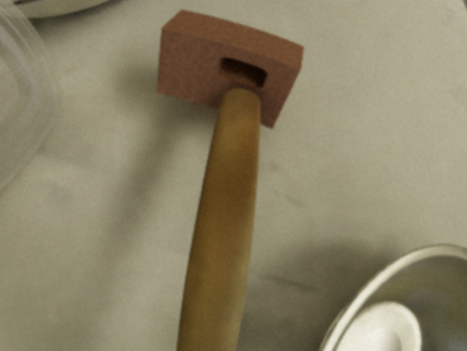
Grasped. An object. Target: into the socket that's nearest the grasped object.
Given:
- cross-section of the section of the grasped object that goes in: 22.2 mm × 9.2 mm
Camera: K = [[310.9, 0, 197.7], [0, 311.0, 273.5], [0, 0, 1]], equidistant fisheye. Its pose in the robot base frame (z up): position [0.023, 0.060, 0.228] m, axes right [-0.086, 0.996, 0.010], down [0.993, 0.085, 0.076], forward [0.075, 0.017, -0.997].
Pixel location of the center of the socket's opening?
(241, 72)

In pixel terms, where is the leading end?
(241, 94)

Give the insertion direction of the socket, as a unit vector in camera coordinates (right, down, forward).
[0.29, -0.89, 0.36]

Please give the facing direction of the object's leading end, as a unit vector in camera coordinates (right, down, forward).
[0.16, -0.95, 0.27]

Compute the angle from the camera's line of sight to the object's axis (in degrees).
41°

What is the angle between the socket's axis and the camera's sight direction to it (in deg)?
31°

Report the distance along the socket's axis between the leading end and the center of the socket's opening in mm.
4 mm

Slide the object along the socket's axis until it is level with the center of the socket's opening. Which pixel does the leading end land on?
(242, 91)

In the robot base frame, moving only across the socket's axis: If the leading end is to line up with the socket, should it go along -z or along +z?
+z

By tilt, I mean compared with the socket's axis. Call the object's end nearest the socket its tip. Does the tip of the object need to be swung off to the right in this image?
Yes.

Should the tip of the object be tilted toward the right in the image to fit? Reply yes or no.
yes

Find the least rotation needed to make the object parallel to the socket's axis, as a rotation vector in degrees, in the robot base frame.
[2, -6, -8]

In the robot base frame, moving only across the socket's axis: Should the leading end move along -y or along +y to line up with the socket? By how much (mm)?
-y, 2 mm

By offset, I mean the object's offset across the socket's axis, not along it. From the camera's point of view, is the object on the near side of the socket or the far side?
The far side.

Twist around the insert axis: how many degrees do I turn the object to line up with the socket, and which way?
8°, clockwise

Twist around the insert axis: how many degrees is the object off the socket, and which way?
8°, counterclockwise

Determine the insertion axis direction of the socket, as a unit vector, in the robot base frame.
[-0.88, 0.22, -0.42]

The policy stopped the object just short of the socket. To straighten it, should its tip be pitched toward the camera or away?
Its tip should be pitched away from the camera.

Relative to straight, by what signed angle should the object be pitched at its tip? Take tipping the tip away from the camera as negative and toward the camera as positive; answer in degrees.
-4°
